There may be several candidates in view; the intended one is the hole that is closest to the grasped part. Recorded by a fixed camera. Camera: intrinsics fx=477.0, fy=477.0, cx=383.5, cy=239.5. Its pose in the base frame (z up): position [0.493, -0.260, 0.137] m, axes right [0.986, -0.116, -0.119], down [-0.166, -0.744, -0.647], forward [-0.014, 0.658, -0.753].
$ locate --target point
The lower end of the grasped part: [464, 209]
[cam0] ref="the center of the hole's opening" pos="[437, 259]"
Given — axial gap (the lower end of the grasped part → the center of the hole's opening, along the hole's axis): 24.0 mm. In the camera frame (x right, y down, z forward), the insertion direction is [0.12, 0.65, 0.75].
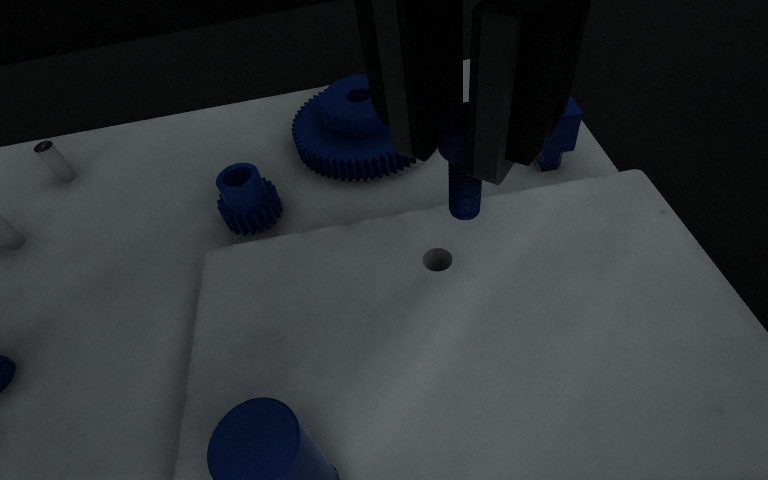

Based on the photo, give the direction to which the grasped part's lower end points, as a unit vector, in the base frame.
[0.01, 0.00, -1.00]
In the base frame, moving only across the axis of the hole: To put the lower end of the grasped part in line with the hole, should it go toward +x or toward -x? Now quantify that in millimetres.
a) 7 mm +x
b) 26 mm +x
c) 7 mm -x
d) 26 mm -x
c
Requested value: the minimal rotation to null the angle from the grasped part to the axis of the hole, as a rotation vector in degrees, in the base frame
[0, 0, 0]
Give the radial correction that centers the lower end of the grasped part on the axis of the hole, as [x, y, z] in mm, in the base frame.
[-7.4, 3.5, 0.0]
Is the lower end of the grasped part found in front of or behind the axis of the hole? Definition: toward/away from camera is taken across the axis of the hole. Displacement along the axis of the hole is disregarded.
in front
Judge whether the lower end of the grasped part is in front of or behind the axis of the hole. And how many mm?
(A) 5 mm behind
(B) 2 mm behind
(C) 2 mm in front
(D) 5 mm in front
C
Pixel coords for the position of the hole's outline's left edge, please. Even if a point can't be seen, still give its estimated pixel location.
[422, 259]
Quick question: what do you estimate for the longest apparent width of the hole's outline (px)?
30 px
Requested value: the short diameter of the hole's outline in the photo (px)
23 px
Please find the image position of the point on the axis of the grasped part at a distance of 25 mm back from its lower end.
[464, 132]
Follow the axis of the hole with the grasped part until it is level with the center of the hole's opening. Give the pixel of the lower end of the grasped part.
[463, 264]
